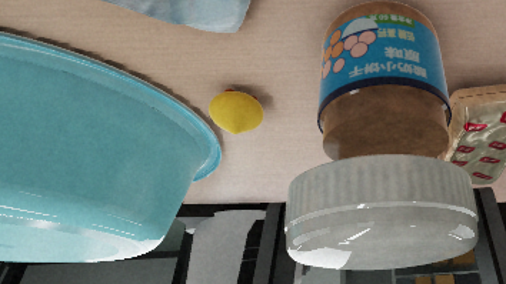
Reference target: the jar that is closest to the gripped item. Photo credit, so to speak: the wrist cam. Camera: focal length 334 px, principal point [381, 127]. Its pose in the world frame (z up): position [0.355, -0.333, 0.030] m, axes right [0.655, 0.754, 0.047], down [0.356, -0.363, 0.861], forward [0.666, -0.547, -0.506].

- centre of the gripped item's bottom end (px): [379, 191]
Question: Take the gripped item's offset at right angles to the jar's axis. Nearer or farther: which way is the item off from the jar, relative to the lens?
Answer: Nearer
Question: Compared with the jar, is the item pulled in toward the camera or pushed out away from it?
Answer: Pulled in
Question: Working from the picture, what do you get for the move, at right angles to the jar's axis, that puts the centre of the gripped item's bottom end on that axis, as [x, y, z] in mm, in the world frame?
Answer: [19.3, -11.1, 0.0]
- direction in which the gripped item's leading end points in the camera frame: [-0.06, -0.87, 0.49]
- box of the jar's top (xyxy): [322, 112, 449, 171]
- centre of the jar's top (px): [386, 146]
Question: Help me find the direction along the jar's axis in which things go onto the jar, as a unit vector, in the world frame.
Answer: [0.00, 0.00, -1.00]
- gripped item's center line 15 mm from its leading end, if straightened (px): [381, 230]
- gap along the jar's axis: 30.5 mm
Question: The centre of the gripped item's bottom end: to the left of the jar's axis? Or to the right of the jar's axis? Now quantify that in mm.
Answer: 3.7 mm left
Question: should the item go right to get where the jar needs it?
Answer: yes
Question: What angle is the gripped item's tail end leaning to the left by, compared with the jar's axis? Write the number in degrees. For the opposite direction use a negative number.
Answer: -1
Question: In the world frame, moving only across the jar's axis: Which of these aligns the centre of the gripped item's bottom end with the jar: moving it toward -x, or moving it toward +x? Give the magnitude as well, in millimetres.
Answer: 19.3 mm +x
